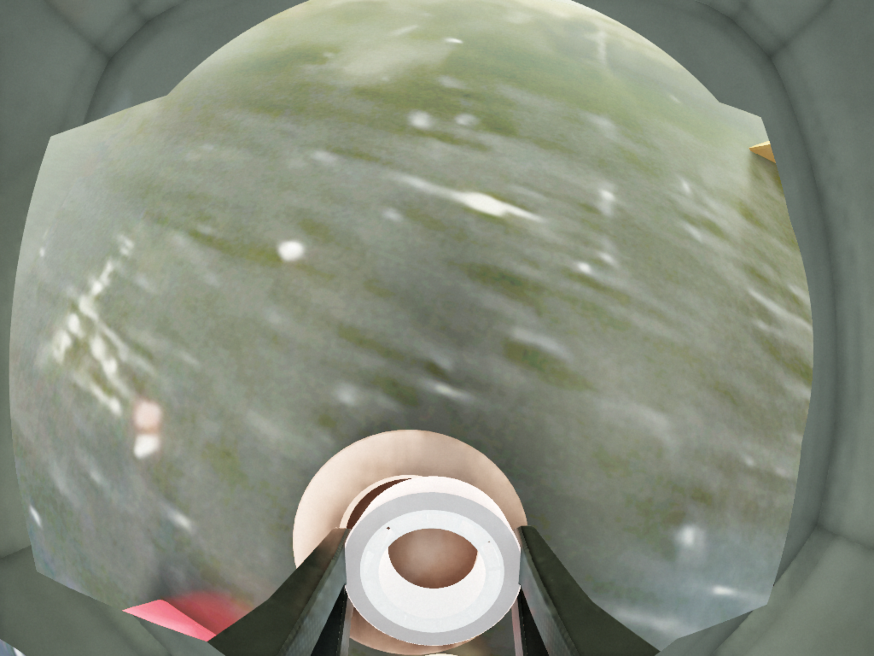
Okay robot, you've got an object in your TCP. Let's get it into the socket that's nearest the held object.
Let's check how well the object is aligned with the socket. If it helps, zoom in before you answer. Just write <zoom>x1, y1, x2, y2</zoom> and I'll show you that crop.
<zoom>230, 266, 620, 656</zoom>
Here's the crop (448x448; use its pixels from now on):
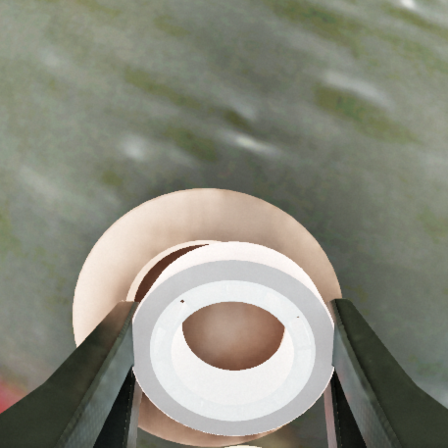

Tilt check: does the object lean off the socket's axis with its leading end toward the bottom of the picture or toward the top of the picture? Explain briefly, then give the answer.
Leading end at (233, 326)
10 mm back along its center line: (233, 342)
If it were straight, that would be at (233, 329)
The difference has a component of 12.9 px toward the bottom of the picture
At about 4.26 px/mm, that's 12.9 / 4.26 = 3.0 mm
Its tail end leans asin(3.0 / 10) = 17° that way, so its leading end points toward the top of the picture
=> Up

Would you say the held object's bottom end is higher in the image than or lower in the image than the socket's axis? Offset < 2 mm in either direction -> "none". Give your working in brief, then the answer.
Leading end at (233, 326), socket at (205, 319)
Gap along the axis ≈ 14.4 mm
Pushed straight in, it lands at (234, 322)
Its miss has a component of 2.4 px toward the bottom of the picture
Scale that way ≈ 3.48 px/mm
Offset = 2.4 / 3.48 = 0.7 mm
=> none
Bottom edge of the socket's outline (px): (205, 397)
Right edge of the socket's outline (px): (289, 319)
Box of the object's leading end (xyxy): [144, 241, 324, 400]
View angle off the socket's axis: 5 degrees
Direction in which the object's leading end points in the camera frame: [0.01, 0.18, 0.98]
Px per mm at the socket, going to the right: 3.7
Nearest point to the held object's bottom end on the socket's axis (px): (202, 323)
